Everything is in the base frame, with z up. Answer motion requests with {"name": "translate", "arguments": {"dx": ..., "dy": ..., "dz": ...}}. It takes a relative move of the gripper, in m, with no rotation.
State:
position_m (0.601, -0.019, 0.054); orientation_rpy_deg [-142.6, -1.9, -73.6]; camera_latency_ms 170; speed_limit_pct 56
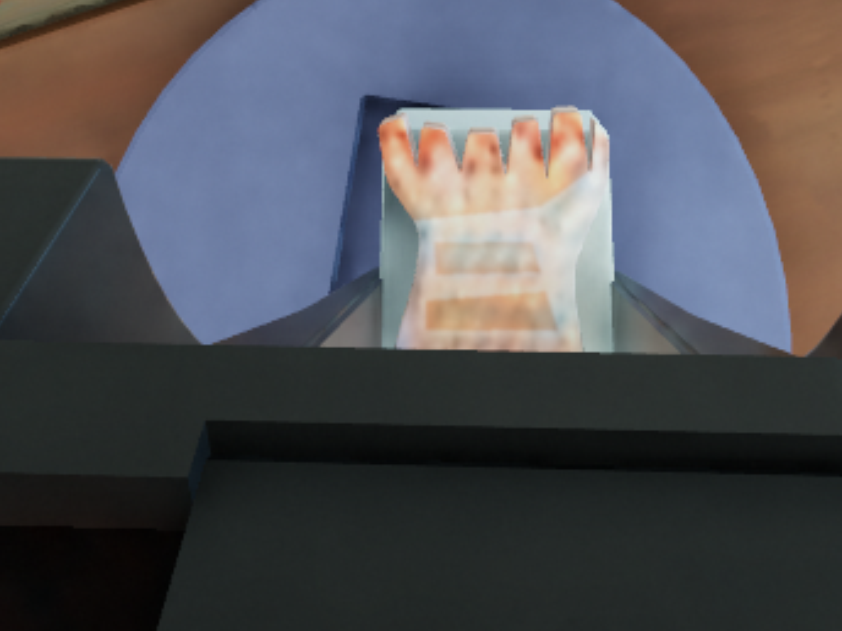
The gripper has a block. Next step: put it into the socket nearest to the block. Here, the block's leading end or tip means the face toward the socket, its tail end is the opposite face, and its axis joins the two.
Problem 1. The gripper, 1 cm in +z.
{"name": "translate", "arguments": {"dx": 0.000, "dy": 0.000, "dz": 0.010}}
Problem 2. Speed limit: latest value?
56%
